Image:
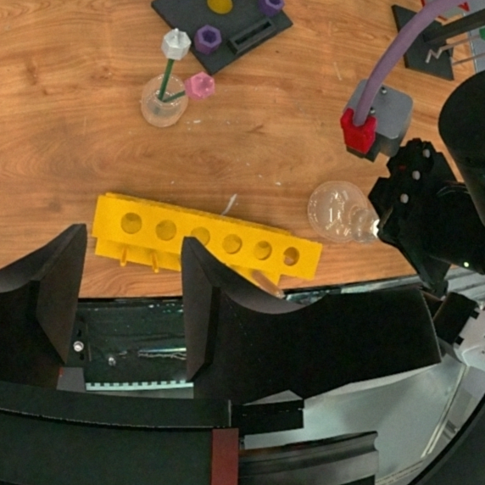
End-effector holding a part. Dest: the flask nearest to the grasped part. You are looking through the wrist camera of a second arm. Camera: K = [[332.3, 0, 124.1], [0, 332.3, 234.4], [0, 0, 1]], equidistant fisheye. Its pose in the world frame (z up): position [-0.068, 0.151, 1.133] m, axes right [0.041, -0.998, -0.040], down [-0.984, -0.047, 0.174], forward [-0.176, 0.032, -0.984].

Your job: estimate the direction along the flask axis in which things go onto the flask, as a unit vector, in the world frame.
[0.00, 0.00, -1.00]

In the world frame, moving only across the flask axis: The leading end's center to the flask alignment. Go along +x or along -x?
+x

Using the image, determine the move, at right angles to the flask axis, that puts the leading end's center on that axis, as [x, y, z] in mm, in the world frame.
[9.3, -4.3, 0.0]

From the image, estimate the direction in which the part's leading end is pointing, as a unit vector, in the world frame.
[-0.05, -0.01, -1.00]

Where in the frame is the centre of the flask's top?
(357, 215)

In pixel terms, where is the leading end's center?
(361, 225)

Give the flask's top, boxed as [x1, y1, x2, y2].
[348, 202, 367, 228]

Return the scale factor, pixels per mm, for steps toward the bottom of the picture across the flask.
0.9

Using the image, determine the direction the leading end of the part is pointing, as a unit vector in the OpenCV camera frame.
[0.05, -0.12, 0.99]

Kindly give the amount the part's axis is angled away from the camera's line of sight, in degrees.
38

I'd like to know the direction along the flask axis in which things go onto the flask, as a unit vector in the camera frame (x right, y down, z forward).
[0.04, -0.17, 0.98]

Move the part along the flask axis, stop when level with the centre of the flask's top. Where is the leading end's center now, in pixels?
(354, 223)
